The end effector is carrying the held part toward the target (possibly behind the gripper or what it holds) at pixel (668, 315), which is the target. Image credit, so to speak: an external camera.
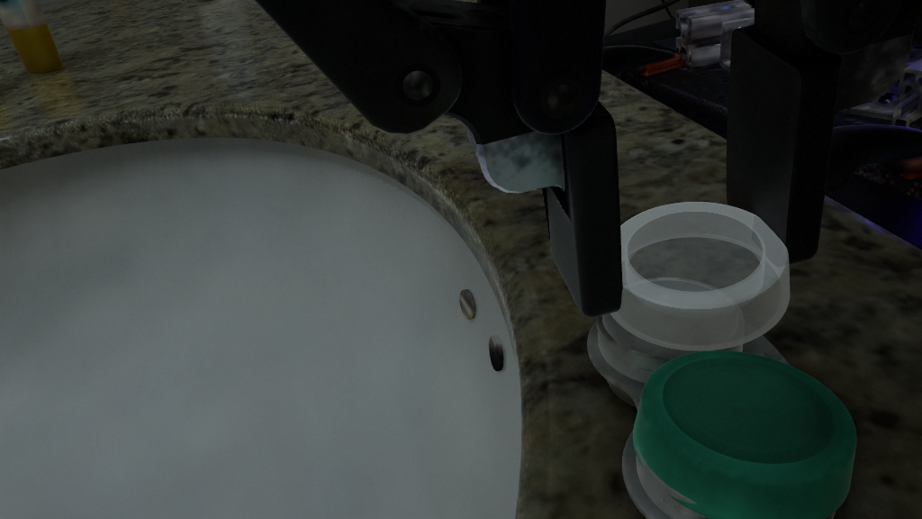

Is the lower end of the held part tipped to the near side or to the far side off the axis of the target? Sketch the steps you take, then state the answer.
If it were straight, the held part would be seen about 56° from end-on
It's seen about 49° from end-on
Its top leans 56 - 49 = 7° to the near side, so its lower end points to the far side
So: far side

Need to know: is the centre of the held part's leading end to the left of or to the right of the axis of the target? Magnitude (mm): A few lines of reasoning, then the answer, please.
Lower end at [692, 287], target at [668, 315]
Gap along the axis ≈ 8.7 mm
Pushed straight on, it lands at [691, 326]
Its miss has a component of 23.2 px right
Scale that way ≈ 5.56 px/mm
Offset = 23.2 / 5.56 = 4.2 mm
So: 4.2 mm right
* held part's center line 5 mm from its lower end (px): [692, 266]
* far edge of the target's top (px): [670, 276]
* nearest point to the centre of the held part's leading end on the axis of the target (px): [669, 276]
